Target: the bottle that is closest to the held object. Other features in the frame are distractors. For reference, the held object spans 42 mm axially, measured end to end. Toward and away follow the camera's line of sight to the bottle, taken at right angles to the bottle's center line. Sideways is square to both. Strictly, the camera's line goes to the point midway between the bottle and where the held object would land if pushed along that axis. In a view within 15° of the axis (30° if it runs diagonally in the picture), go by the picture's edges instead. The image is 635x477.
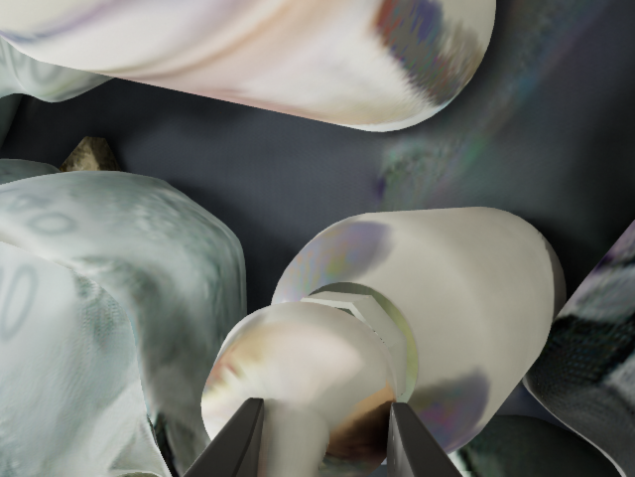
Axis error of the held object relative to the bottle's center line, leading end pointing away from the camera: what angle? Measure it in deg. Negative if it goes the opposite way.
8
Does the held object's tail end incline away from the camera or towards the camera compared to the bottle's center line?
towards
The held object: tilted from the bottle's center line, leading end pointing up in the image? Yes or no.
yes
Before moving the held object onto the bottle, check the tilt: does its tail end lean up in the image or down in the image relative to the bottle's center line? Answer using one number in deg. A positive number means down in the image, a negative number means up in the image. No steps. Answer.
29
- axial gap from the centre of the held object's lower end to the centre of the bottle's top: 8.7 mm
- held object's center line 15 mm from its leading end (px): (295, 428)
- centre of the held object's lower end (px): (306, 376)
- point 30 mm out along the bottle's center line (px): (244, 409)
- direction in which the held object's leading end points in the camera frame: [0.12, -0.43, 0.90]
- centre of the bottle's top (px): (326, 366)
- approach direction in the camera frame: [0.50, -0.07, 0.87]
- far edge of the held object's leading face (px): (242, 415)
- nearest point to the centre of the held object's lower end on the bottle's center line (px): (305, 377)
